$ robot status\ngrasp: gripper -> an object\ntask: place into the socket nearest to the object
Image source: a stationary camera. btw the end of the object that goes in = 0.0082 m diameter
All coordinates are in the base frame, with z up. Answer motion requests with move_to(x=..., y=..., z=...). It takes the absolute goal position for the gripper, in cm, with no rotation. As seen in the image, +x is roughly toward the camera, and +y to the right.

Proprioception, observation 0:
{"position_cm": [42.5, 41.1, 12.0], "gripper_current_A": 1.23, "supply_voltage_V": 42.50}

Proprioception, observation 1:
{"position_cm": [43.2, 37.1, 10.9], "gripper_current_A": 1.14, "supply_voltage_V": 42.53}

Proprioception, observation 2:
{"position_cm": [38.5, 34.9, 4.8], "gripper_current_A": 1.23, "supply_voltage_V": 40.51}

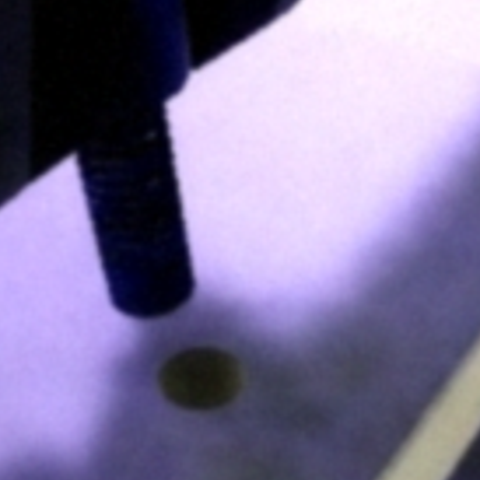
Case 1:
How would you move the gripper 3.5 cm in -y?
move_to(x=38.5, y=31.4, z=4.8)

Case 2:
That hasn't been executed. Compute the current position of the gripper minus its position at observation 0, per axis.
[-4.0, -6.2, -7.2]
